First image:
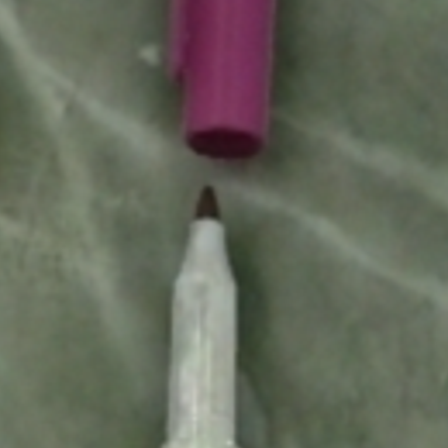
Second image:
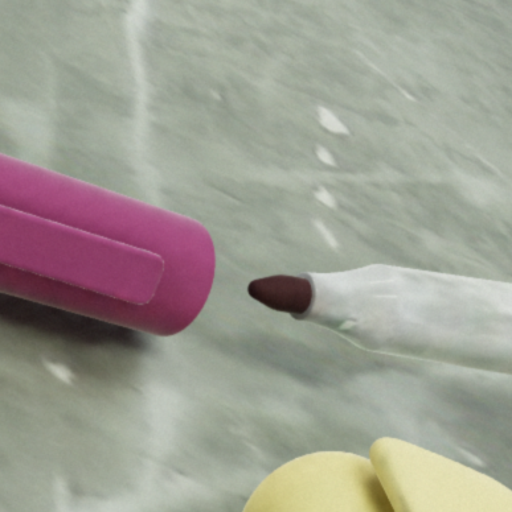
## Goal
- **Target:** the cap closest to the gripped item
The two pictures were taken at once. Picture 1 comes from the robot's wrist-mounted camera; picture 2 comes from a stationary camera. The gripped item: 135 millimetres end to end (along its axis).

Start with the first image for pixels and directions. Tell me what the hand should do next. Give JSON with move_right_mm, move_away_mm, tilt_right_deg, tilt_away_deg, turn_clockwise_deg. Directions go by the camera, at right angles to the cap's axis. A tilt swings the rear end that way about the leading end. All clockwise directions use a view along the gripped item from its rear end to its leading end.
{"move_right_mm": 1.9, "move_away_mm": 2.0, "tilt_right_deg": -1, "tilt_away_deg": 7, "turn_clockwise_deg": 0}
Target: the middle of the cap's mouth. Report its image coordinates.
(224, 144)
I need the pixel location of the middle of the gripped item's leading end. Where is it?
(208, 185)
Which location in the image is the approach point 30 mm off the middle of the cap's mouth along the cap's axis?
(214, 373)
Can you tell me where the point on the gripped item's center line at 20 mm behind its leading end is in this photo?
(203, 334)
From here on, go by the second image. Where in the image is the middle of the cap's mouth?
(175, 277)
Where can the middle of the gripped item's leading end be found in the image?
(250, 288)
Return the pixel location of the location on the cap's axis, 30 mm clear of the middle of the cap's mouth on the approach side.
(421, 353)
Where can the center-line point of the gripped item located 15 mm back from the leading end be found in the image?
(382, 308)
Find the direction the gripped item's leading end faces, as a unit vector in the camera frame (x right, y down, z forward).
[-0.83, -0.13, -0.55]
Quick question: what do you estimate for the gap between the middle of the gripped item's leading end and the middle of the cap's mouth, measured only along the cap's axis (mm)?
6
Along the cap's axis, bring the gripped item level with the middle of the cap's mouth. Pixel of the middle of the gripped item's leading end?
(196, 271)
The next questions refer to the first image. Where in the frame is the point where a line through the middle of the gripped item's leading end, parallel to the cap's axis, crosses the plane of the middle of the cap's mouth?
(210, 136)
